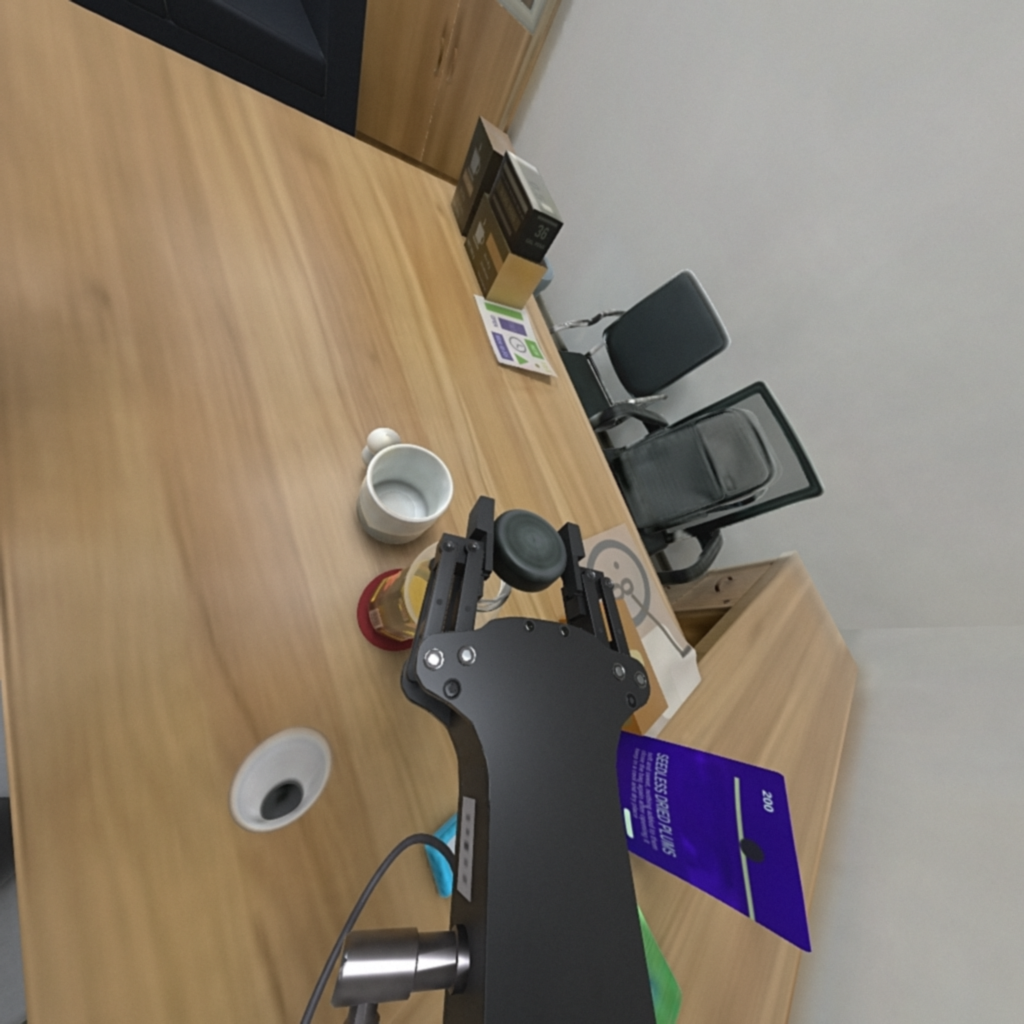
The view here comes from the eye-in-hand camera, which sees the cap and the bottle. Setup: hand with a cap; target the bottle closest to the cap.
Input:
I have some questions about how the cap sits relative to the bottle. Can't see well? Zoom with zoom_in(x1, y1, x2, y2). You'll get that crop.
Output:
zoom_in(410, 460, 550, 600)
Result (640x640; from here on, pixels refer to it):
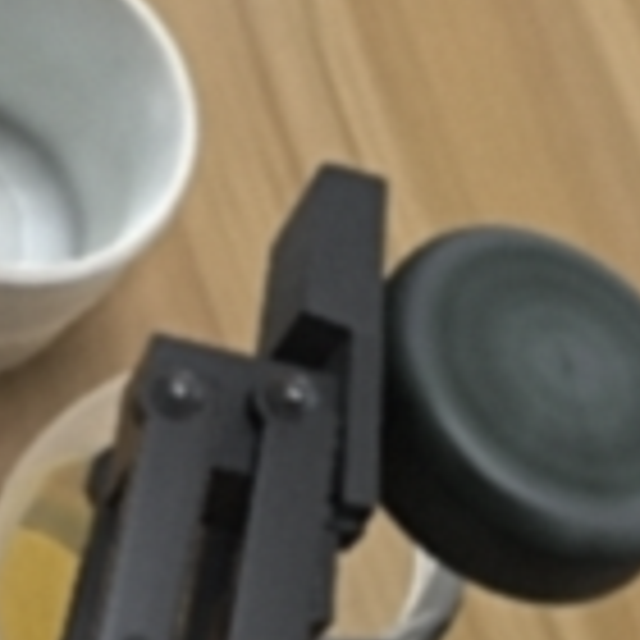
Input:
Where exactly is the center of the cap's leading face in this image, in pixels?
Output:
(506, 430)
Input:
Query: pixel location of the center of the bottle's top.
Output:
(366, 513)
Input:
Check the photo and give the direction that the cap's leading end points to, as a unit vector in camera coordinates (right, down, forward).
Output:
[-0.48, 0.60, 0.64]
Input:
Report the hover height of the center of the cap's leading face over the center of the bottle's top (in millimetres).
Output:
37.2 mm
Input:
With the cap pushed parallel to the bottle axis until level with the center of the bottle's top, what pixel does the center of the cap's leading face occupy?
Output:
(352, 494)
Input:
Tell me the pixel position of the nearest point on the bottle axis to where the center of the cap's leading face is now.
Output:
(522, 453)
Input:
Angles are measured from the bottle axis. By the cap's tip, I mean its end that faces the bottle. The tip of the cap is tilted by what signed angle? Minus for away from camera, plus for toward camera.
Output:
+7.2°
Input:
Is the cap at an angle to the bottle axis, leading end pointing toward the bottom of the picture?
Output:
yes
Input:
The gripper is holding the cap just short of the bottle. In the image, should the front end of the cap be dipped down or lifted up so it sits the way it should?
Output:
up
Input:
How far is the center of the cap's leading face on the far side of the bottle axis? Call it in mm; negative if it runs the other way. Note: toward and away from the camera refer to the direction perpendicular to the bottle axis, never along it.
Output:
-0.9
